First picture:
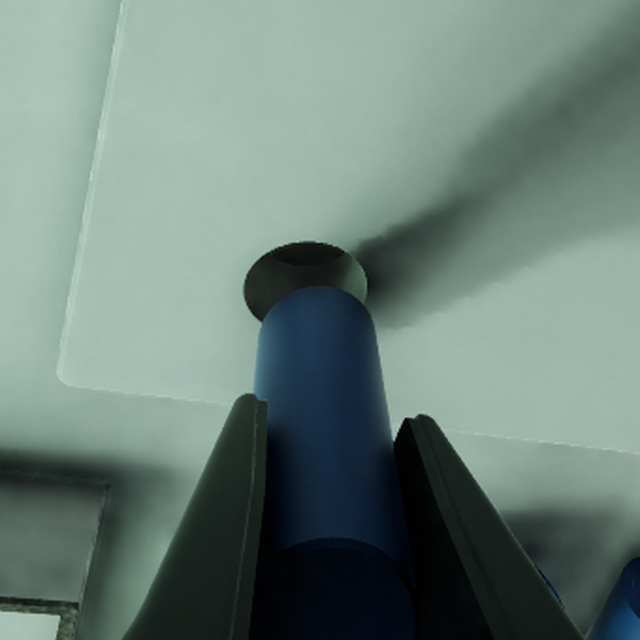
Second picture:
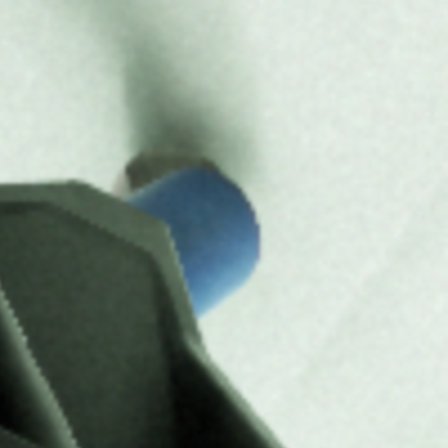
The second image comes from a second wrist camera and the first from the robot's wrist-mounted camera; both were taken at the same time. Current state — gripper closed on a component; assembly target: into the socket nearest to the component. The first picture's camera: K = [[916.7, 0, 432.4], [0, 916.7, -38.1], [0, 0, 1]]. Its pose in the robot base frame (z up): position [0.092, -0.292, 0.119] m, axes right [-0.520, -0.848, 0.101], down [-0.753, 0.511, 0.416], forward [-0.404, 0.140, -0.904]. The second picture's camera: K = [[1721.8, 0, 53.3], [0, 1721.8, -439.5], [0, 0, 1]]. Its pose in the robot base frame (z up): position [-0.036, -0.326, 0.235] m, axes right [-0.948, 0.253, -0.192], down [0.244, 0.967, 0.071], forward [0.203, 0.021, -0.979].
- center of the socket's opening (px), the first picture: (305, 289)
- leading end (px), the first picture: (317, 340)
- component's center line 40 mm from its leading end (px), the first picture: (323, 551)
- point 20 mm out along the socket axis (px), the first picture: (301, 413)
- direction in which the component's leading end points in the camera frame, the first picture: [-0.14, -0.08, 0.99]
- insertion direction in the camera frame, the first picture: [-0.10, -0.42, 0.90]
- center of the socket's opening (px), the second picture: (173, 211)
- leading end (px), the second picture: (203, 231)
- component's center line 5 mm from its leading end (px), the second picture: (186, 241)
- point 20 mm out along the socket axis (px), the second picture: (152, 286)
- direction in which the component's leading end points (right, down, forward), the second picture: [0.49, 0.08, 0.87]
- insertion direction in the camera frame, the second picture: [0.19, -0.07, 0.98]
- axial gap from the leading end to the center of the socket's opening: 5.2 mm
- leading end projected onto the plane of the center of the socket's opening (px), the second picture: (207, 212)
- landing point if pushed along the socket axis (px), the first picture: (317, 311)
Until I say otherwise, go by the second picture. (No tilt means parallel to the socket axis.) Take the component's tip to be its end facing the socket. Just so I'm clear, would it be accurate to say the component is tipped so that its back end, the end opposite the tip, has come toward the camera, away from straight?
Yes
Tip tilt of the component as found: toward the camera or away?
As found, the tip is tilted 3.8° away from the camera.
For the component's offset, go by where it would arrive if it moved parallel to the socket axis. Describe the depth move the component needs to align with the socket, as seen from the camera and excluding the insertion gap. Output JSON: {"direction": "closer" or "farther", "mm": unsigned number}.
{"direction": "farther", "mm": 1.2}
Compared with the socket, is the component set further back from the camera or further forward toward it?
Further forward
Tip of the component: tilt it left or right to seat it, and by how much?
Left by 19.6°
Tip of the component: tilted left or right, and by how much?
Right by 19.6°
